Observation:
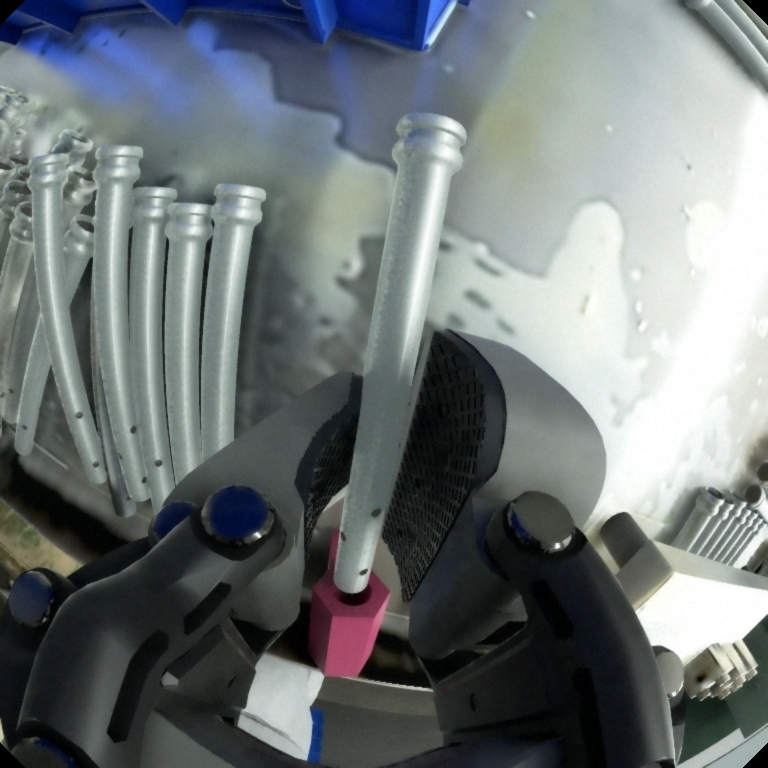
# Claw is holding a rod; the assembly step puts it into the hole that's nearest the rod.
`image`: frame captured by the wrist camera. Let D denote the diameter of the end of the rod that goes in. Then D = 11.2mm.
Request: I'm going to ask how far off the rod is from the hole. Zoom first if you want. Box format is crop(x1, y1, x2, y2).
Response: crop(260, 480, 410, 630)
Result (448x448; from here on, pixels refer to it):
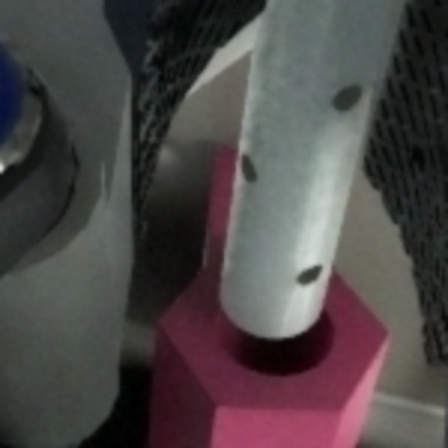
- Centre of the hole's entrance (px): [275, 328]
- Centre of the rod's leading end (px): [270, 301]
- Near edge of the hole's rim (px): [266, 374]
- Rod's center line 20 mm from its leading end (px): [293, 178]
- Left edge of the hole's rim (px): [215, 317]
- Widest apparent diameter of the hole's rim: 121 px
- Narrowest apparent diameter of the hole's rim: 90 px
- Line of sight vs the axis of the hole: 37.5°
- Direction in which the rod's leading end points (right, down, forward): [-0.17, 0.93, 0.34]
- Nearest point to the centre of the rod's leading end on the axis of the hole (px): [277, 316]
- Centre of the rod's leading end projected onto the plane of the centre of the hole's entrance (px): [268, 313]
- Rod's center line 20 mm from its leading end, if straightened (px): [293, 178]

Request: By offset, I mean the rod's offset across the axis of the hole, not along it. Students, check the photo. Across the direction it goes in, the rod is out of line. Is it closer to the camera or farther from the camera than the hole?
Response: Farther
